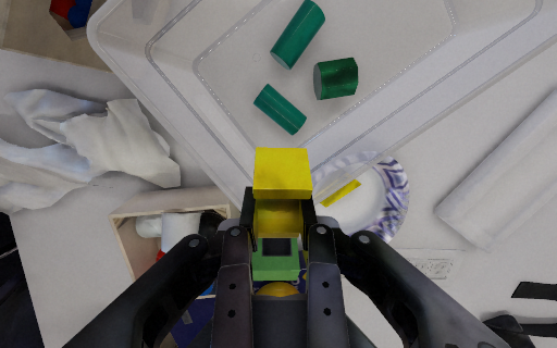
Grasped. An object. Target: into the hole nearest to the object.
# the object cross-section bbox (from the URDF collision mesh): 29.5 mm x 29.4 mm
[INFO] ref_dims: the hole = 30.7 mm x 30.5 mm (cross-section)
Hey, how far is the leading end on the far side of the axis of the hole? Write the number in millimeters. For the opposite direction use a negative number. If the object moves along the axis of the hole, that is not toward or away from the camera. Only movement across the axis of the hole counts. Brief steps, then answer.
Leading end at [277, 218], hole at [276, 241]
Gap along the axis ≈ 89.9 mm
Pushed straight in, it lands at [272, 264]
Its miss has a component of 22.6 px towards the camera
Scale that way ≈ 0.9 px/mm
Offset = 22.6 / 0.9 = 25.1 mm
So: -25.1

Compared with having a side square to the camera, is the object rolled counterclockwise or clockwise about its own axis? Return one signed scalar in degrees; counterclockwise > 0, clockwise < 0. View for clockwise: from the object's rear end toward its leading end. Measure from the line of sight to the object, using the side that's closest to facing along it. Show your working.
Across its leading end, its midline runs from [257, 218] to [297, 218]
Square to the camera, that would run from [257, 216] to [297, 220]
So it's rolled about 6° counterclockwise
So: +6

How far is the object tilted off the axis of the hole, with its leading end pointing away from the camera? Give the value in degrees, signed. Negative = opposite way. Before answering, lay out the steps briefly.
If it were straight, the object would be seen about 31° from end-on
It's seen about 28° from end-on
Its rear end leans 31 - 28 = 3° towards the camera, so its leading end points away from the camera
So: +3

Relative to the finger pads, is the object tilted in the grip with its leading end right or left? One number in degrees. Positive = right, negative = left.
-4
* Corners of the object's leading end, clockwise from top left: [258, 201], [295, 201], [298, 238], [256, 238]
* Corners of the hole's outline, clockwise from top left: [263, 229], [289, 229], [291, 255], [262, 255]
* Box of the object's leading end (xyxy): [256, 201, 298, 238]
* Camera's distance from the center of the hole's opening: 25.0 cm
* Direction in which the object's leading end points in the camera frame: [-0.05, 0.63, 0.77]
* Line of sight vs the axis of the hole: 25°
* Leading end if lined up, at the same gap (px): [282, 192]
